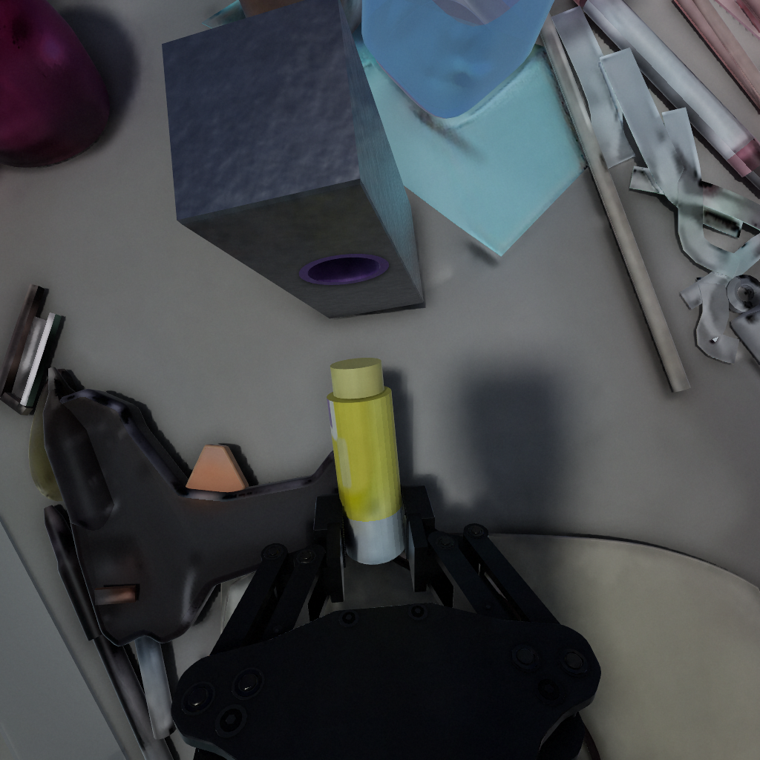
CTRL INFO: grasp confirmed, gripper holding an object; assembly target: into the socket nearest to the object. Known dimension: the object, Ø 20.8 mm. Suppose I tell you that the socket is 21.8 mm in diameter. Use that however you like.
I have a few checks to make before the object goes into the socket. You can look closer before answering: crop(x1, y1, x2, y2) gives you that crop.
crop(100, 120, 540, 560)
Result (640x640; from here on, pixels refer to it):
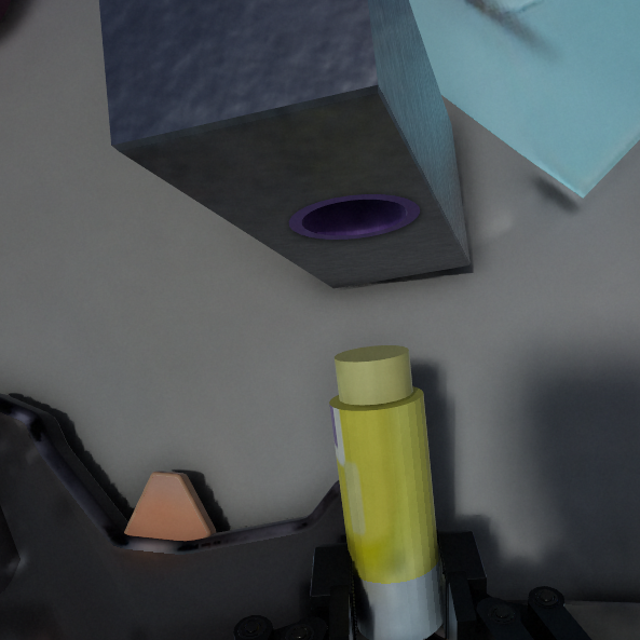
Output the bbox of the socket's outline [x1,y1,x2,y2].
[302, 199, 407, 235]
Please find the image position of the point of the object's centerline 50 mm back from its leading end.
(394, 562)
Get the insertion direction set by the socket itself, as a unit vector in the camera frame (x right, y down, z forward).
[-0.12, -0.99, 0.10]
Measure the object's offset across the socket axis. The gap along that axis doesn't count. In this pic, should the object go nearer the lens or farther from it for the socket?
Nearer
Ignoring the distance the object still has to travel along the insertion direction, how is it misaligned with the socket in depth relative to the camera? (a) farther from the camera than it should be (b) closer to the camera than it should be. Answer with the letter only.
a
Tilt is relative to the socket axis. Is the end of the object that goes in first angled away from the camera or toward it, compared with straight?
toward
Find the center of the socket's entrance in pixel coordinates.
(354, 218)
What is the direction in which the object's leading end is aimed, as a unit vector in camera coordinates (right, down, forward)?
[-0.10, -0.97, -0.23]
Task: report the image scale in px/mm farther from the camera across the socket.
1.6
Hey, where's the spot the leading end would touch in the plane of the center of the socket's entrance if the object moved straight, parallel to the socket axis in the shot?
(357, 234)
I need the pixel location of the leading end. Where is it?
(371, 353)
